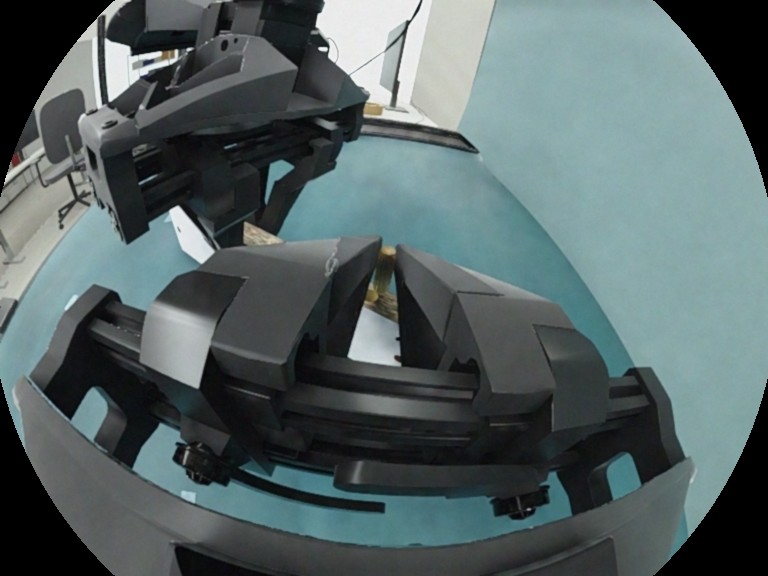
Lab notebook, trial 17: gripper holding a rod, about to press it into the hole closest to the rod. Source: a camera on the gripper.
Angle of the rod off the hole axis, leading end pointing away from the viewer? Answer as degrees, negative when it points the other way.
+1

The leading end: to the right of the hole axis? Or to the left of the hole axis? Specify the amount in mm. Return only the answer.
right, 5 mm

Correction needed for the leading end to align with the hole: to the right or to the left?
left

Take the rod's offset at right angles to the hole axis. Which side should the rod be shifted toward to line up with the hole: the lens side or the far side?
the lens side

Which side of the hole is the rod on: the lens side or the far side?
the far side
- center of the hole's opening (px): (369, 295)
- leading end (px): (380, 290)
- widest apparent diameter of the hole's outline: 17 px
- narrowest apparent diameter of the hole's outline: 12 px
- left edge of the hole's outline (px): (361, 293)
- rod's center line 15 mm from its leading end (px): (385, 267)
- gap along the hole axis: 3 mm
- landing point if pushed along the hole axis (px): (379, 295)
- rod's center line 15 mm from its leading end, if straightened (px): (385, 266)
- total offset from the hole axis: 5 mm
